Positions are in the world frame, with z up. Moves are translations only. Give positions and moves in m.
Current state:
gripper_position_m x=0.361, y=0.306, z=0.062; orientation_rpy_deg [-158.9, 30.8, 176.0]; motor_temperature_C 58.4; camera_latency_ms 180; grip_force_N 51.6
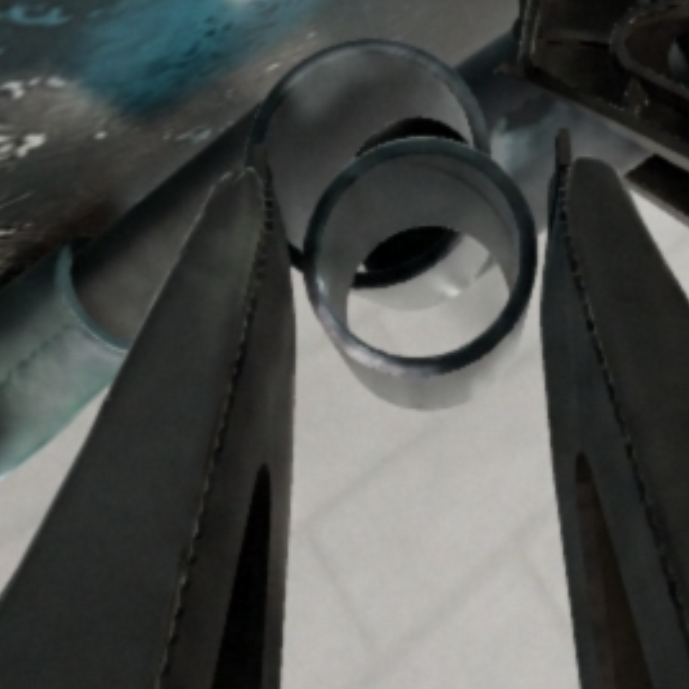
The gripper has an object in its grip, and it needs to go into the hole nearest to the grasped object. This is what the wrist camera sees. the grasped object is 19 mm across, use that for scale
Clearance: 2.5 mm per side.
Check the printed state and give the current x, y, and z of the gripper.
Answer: x=0.361, y=0.306, z=0.062

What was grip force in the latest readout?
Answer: 51.6 N
